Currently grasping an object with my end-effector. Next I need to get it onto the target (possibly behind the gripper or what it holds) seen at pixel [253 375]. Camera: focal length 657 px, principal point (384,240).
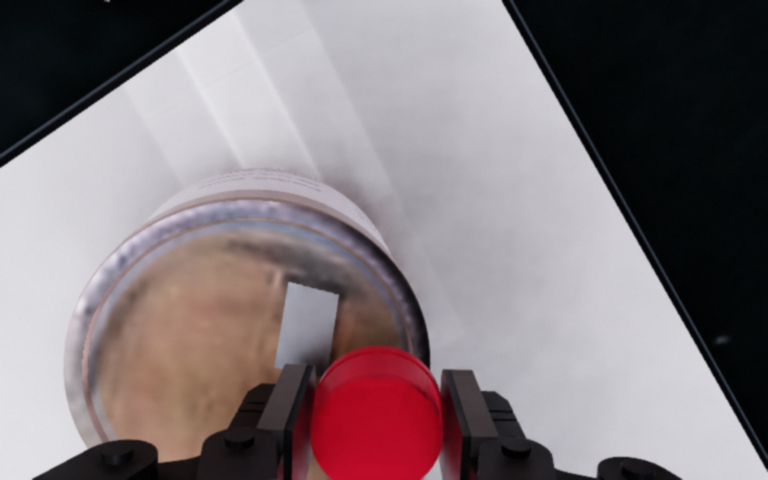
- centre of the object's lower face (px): (377,405)
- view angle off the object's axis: 29°
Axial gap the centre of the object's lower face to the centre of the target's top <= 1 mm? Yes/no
no
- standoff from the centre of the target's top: 6.6 mm
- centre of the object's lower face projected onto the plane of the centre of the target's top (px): (374,392)
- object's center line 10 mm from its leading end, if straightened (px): (383,427)
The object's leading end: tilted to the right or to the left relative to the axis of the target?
right
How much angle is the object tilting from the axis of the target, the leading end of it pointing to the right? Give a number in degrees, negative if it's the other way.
8
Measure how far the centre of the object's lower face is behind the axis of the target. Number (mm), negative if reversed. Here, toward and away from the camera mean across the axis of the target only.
7.6
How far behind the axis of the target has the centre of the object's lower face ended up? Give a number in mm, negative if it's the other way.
7.6
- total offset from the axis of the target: 29.5 mm
